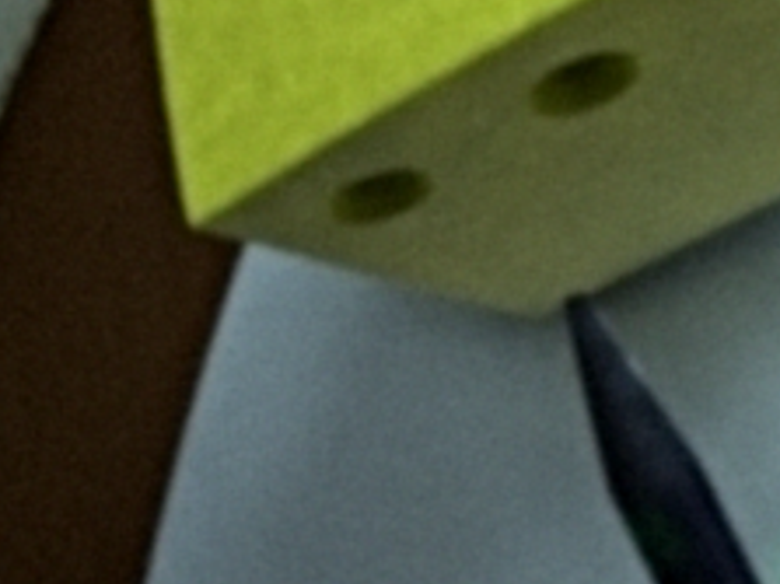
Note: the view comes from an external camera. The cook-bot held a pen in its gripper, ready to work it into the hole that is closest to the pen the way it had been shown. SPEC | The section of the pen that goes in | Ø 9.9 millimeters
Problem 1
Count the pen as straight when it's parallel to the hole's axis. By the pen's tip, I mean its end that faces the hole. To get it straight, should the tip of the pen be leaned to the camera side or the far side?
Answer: Lean it 13.8° to the far side.
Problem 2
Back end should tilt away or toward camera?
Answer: toward
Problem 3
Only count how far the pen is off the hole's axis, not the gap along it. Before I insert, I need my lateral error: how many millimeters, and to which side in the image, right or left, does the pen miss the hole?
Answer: 9 mm, left
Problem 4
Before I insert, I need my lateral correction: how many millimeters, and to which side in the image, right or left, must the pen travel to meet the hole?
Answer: 9 mm, right
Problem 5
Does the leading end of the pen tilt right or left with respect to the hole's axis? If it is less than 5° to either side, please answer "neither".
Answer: neither
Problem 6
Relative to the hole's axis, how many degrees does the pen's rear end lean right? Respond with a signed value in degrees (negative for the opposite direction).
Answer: 1.4
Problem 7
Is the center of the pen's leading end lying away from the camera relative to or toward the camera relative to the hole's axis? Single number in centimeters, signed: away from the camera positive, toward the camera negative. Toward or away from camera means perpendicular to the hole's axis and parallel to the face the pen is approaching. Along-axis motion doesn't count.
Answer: 0.3
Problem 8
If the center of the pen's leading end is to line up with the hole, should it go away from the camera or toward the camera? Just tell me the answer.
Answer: Toward
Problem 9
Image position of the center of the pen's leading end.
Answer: (572, 295)
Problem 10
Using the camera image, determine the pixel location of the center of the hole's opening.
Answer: (584, 85)
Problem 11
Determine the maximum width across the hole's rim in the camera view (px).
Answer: 122 px
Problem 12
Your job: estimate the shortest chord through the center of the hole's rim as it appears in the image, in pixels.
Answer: 53 px
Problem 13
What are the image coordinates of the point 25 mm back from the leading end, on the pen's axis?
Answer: (679, 528)
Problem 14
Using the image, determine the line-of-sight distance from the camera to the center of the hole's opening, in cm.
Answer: 11.3 cm
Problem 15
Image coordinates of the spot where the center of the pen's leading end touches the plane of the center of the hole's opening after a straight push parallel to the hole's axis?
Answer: (510, 124)
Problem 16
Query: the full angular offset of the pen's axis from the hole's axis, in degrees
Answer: 13.9°
